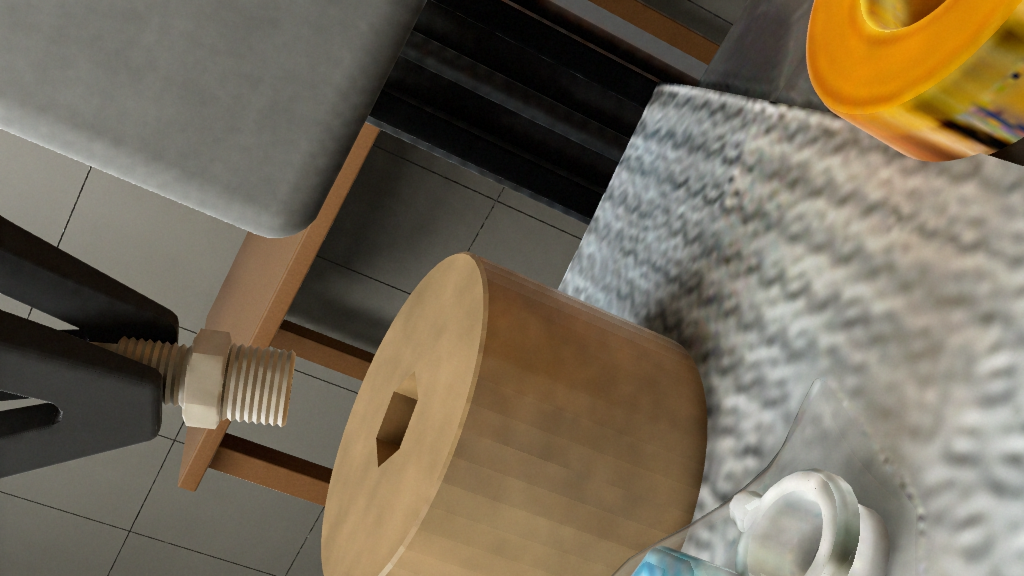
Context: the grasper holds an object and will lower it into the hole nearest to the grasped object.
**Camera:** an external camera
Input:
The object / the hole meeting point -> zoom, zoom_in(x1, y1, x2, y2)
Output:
zoom_in(100, 196, 480, 576)
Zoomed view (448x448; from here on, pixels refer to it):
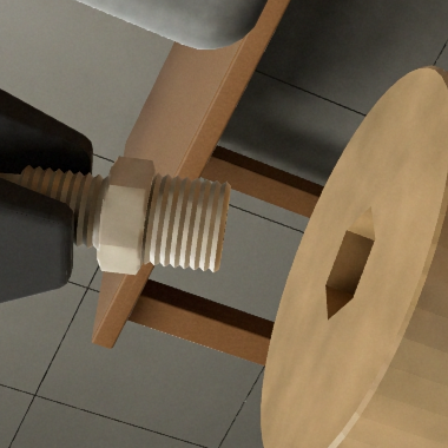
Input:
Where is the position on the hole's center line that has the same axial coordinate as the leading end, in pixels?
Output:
(236, 221)
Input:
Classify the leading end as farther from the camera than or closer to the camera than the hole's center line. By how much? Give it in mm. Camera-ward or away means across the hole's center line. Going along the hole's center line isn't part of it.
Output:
6.1 mm farther
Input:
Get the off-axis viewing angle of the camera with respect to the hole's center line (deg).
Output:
73.2
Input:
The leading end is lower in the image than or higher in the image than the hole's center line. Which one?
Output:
lower
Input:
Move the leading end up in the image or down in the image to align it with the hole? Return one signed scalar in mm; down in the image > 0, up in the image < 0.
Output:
-1.4
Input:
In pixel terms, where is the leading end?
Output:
(225, 227)
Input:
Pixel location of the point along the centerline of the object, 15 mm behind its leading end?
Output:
(120, 214)
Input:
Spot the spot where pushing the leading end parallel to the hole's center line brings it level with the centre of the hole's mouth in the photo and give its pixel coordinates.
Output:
(335, 267)
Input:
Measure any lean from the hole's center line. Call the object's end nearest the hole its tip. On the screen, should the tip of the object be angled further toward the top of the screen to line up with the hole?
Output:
No
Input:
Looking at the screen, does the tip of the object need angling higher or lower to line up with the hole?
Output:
Lower
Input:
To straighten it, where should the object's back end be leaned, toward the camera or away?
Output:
It should be leaned toward the camera.
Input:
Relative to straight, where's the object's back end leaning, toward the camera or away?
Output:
It's leaning away from the camera.
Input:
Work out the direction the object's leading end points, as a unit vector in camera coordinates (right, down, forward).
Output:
[0.98, 0.14, 0.16]
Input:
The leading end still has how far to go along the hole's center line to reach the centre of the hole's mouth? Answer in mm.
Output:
17.8 mm
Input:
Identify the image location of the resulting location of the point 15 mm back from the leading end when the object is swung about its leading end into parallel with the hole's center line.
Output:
(126, 191)
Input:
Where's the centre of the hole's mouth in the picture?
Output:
(349, 262)
